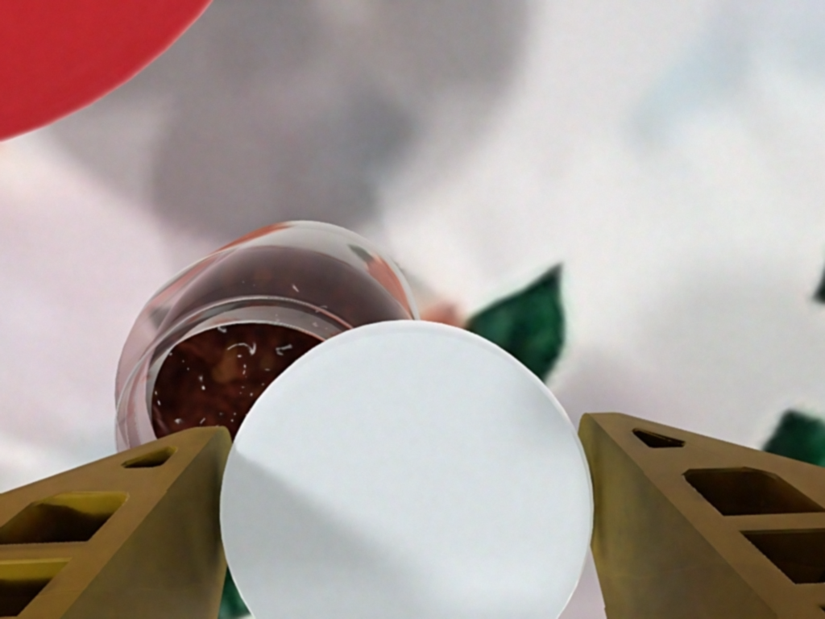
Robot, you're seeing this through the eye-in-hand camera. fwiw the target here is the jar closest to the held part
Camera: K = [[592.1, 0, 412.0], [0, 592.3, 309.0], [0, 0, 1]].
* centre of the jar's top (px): x=258, y=448
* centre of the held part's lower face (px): x=407, y=489
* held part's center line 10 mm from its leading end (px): x=407, y=511
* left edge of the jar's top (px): x=110, y=425
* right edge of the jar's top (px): x=399, y=470
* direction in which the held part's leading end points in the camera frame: [-0.02, -0.03, 1.00]
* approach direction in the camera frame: [-0.04, -0.27, 0.96]
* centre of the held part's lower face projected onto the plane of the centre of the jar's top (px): x=405, y=460
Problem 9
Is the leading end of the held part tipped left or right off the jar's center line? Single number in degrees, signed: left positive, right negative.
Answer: -4
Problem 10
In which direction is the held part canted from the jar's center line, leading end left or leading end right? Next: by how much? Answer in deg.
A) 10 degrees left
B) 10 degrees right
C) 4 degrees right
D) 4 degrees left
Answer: C
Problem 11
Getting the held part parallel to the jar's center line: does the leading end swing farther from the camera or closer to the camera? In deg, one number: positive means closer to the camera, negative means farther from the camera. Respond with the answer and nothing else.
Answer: 14
